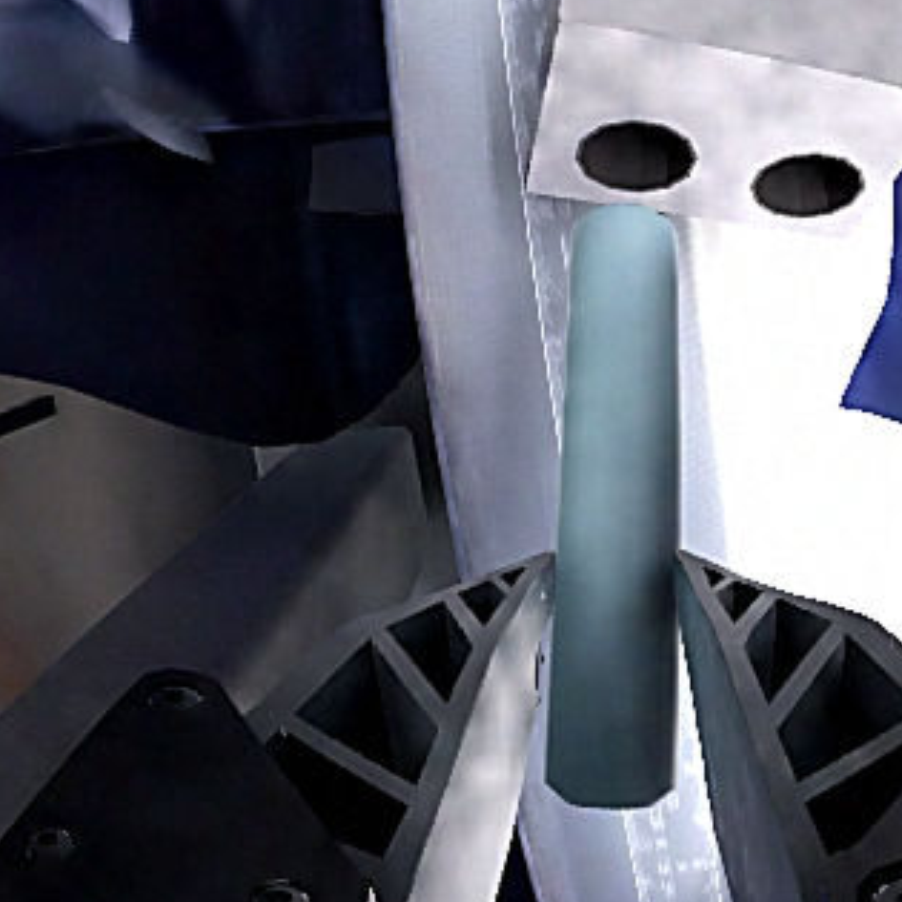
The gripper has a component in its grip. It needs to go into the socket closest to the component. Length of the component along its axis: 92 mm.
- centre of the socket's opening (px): [636, 158]
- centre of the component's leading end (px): [624, 221]
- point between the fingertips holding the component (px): [614, 566]
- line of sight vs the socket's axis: 53°
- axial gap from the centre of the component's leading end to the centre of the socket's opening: 12.2 mm
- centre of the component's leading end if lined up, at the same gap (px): [633, 216]
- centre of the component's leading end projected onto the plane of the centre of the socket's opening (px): [627, 163]
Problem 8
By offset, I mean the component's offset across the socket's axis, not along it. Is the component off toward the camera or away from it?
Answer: away
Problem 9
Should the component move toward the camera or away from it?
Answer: toward
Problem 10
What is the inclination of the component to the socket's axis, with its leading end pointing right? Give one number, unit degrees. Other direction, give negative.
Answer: -1
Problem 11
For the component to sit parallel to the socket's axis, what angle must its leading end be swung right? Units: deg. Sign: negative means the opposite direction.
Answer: +1
